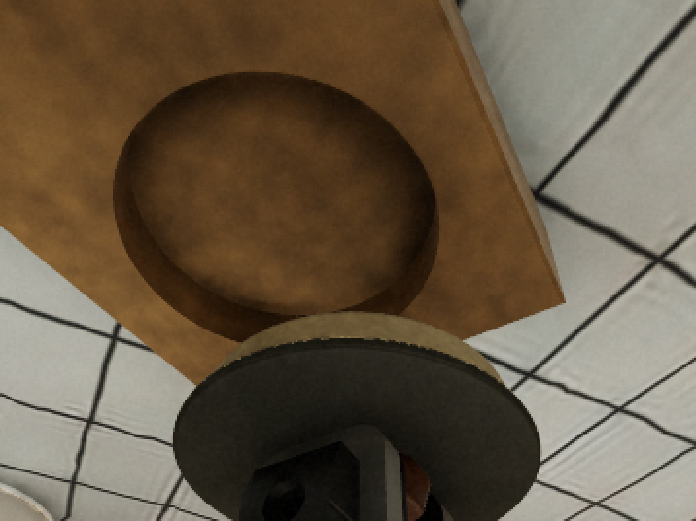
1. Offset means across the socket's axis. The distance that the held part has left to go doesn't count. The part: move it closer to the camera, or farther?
Closer

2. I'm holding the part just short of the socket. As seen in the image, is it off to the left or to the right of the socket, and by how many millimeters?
To the right, 17.5 mm

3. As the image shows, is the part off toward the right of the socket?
Yes

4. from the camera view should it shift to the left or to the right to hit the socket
to the left
